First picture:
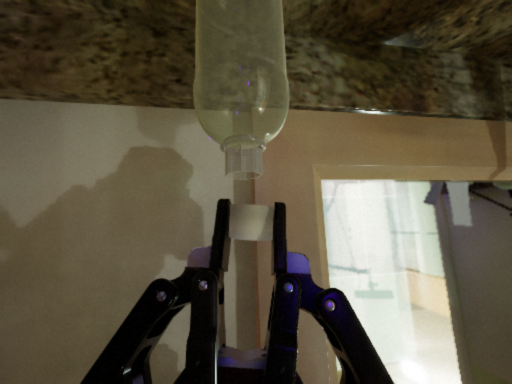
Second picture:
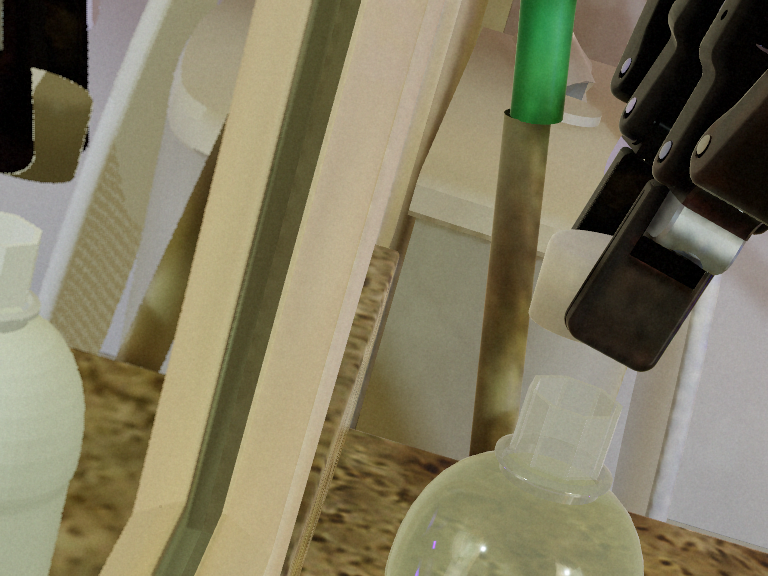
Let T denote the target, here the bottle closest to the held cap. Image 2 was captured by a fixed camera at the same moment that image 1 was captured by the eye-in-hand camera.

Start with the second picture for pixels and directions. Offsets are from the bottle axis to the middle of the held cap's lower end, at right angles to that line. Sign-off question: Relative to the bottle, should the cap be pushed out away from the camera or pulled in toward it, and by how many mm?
Out away from the camera, 5 mm
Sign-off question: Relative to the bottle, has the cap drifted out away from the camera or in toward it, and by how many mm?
In toward the camera, 5 mm
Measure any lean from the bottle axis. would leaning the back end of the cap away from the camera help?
no
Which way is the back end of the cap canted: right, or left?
It's canted left.
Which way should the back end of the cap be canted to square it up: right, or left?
It should be canted right.
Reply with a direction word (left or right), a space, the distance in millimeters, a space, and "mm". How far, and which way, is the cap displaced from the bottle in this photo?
left 2 mm
